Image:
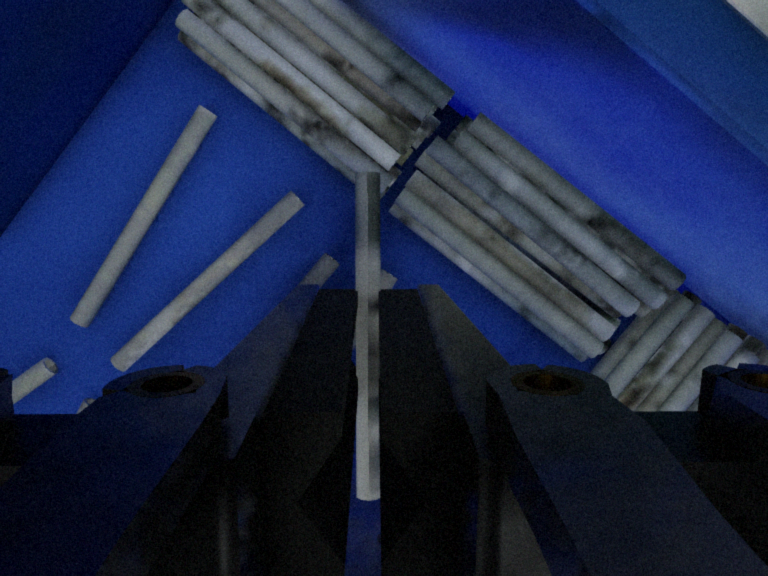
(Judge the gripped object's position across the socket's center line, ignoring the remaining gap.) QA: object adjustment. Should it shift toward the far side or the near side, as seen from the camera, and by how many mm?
Near side, 4 mm
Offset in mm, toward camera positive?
-4 mm
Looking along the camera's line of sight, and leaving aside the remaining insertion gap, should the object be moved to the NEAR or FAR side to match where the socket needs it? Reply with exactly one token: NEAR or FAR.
NEAR
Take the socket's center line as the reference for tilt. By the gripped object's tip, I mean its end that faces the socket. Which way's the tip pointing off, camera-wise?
Toward the camera.
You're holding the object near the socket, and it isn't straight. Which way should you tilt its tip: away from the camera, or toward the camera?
away
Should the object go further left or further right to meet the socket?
right
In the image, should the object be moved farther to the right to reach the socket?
Yes
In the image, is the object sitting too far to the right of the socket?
No
